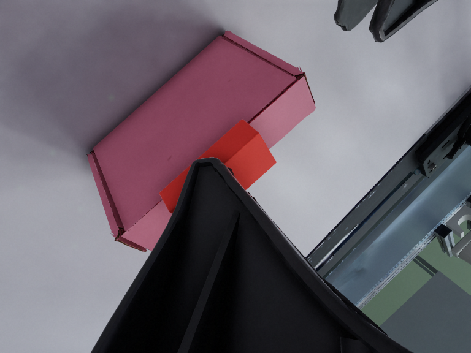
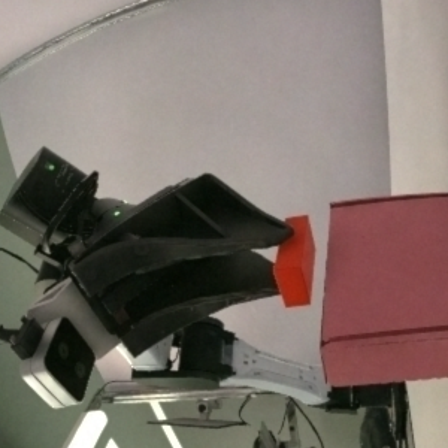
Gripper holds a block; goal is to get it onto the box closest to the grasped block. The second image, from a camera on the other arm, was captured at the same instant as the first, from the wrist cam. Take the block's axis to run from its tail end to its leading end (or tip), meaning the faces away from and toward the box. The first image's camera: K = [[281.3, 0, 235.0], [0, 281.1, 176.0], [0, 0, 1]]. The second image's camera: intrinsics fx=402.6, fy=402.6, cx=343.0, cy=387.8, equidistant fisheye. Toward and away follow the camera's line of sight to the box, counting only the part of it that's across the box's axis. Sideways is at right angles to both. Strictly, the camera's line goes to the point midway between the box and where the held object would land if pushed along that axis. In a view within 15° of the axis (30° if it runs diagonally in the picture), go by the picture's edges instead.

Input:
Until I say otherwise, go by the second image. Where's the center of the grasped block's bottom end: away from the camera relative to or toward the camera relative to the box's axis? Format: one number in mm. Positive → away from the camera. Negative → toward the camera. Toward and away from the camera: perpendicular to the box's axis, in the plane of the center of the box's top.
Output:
-4.2
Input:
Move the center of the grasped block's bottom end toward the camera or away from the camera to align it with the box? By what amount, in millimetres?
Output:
4.2 mm away
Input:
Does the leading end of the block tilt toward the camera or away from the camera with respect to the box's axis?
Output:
toward
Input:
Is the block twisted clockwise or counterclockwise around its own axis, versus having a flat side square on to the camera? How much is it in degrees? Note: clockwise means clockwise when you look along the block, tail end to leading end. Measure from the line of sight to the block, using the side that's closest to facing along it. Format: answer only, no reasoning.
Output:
34.0° clockwise
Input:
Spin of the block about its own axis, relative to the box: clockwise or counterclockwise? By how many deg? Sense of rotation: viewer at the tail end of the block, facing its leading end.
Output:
0.1° clockwise
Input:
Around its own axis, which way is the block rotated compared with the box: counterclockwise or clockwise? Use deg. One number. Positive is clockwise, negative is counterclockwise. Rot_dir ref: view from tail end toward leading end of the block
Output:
0.1
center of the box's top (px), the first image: [224, 168]
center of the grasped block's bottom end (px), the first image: [213, 169]
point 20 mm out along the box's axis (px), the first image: [242, 189]
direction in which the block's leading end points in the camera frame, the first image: [-0.51, -0.57, 0.64]
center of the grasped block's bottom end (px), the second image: [309, 256]
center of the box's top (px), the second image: [328, 279]
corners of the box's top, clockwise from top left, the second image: [329, 204], [333, 237], [326, 386], [320, 348]
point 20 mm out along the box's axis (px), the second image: [291, 281]
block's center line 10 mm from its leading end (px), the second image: [290, 259]
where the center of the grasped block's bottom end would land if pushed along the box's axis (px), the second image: [326, 255]
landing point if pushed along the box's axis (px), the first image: [206, 159]
